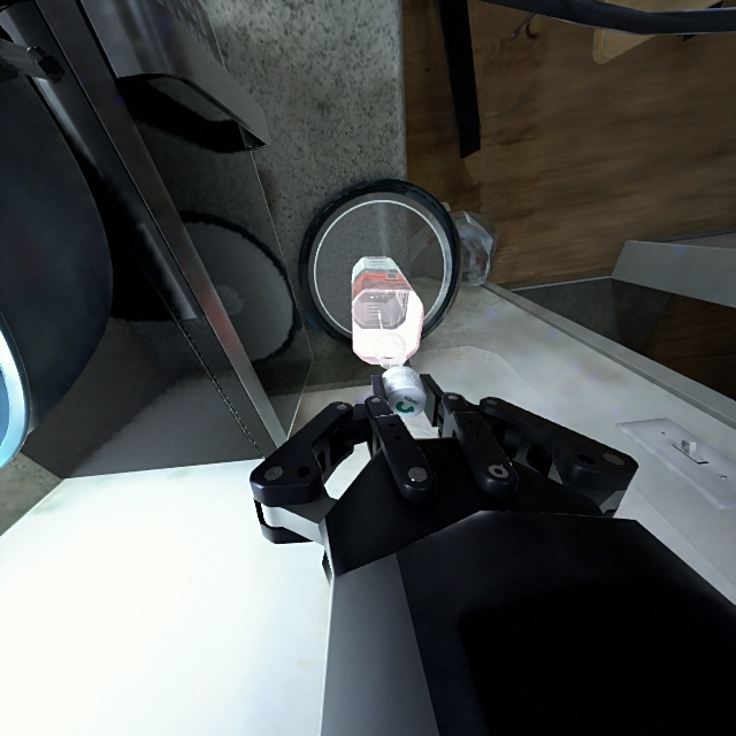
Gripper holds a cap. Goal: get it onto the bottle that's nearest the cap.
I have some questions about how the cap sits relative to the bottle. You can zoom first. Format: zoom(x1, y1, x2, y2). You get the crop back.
zoom(330, 320, 450, 440)
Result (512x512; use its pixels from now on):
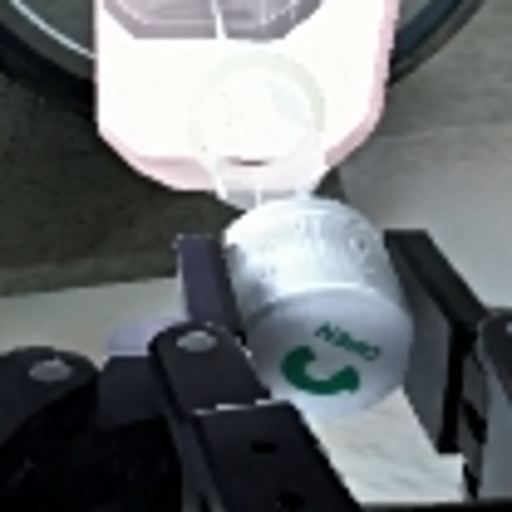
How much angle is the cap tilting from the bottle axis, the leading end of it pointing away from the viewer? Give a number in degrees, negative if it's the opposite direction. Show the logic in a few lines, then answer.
Leading end at [294, 269]
20 mm back along its center line: [314, 346]
If it were straight, that would be at [312, 345]
The difference has a component of 1.8 px away from the viewer
At about 4.67 px/mm, that's 1.8 / 4.67 = 0.4 mm
Its tail end leans asin(0.4 / 20) = 1° that way, so its leading end points toward the viewer
So: -1
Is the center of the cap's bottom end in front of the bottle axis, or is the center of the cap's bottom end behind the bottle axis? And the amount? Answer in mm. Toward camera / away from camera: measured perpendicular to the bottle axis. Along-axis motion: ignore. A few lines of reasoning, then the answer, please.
Leading end at [294, 269], bottle at [268, 166]
Gap along the axis ≈ 38.3 mm
Pushed straight on, it lands at [268, 158]
Its miss has a component of 8.3 px toward the viewer
Scale that way ≈ 4.05 px/mm
Offset = 8.3 / 4.05 = 2.0 mm
So: in front, 2.0 mm
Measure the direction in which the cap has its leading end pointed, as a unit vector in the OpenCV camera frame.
[-0.05, -0.56, 0.83]
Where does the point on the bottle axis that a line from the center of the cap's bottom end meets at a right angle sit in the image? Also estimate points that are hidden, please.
[293, 278]
